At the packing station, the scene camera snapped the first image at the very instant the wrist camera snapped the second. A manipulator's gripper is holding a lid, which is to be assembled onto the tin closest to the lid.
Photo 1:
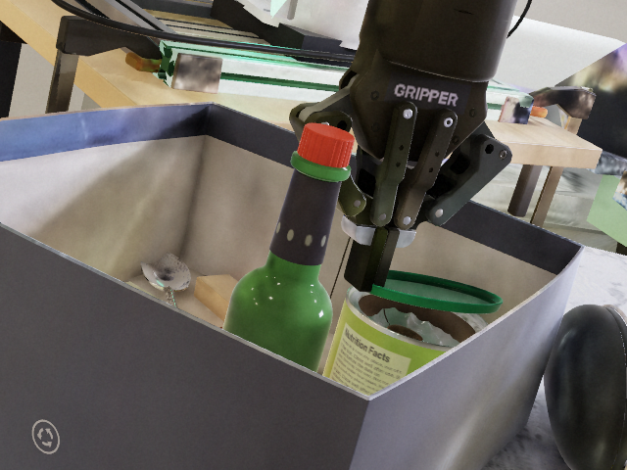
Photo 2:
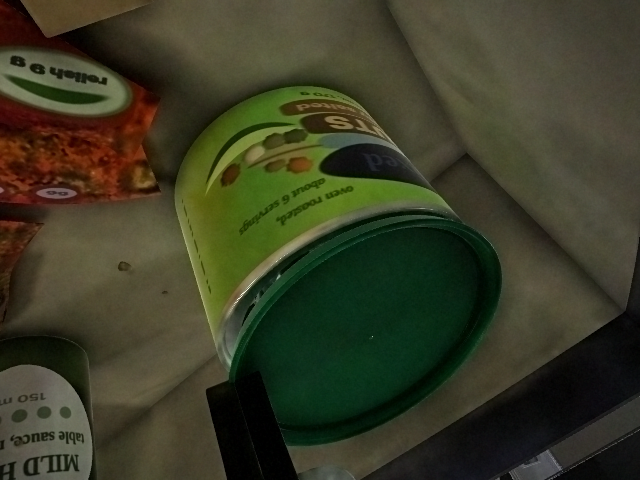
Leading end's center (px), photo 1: (424, 295)
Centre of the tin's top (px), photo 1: (419, 312)
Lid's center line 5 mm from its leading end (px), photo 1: (425, 287)
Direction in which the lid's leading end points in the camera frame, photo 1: [-0.17, 0.98, 0.12]
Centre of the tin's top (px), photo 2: (353, 311)
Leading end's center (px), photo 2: (369, 335)
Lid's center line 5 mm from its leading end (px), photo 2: (377, 347)
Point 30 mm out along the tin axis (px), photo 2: (400, 398)
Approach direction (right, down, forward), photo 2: [-0.39, -0.70, 0.60]
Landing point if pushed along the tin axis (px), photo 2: (354, 308)
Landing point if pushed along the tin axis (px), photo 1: (419, 311)
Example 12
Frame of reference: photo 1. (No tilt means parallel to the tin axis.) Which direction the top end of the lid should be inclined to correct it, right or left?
It should be inclined to the right.
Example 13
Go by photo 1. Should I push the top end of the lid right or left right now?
Right
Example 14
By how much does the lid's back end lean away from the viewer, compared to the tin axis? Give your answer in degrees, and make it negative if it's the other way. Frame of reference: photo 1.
10
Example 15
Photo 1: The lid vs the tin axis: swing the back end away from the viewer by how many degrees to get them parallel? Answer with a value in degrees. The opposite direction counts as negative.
-10
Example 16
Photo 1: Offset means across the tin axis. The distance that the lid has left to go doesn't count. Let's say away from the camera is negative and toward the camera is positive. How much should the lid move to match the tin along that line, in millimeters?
+1.1 mm
